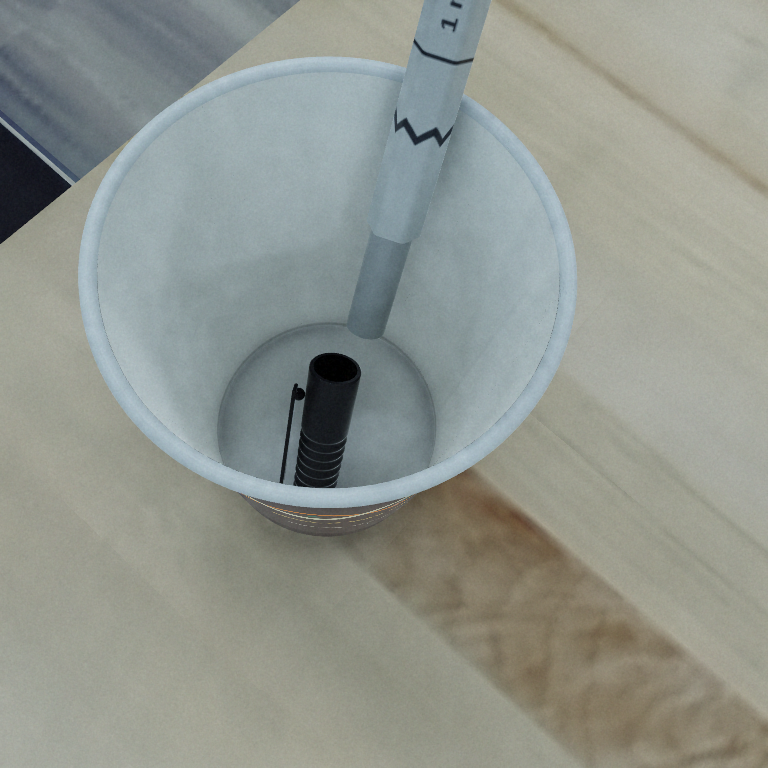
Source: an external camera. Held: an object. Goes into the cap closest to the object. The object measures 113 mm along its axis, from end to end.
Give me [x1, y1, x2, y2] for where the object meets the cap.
[220, 220, 440, 440]
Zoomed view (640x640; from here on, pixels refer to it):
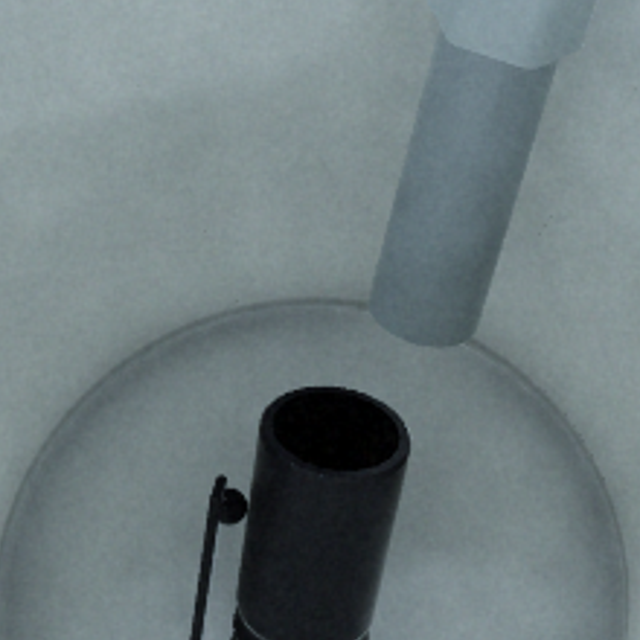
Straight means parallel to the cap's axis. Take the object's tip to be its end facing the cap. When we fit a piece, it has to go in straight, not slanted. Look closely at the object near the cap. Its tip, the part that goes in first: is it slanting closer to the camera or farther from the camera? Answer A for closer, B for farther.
B
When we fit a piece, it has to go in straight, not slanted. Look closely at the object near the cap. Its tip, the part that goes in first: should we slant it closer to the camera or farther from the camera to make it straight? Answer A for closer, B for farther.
A
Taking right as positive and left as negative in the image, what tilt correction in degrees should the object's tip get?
4°
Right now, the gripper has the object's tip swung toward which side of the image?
Left
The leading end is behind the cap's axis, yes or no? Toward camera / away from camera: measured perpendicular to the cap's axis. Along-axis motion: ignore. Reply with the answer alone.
yes
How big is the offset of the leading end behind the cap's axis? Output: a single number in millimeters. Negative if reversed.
2.3
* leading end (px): [423, 310]
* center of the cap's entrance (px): [336, 430]
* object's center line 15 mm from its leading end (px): [467, 156]
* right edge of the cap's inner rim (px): [400, 442]
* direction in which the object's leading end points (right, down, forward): [-0.23, 0.73, 0.65]
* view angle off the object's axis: 53°
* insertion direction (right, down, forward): [-0.17, 0.78, 0.61]
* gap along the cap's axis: 11.4 mm
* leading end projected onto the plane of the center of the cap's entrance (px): [401, 425]
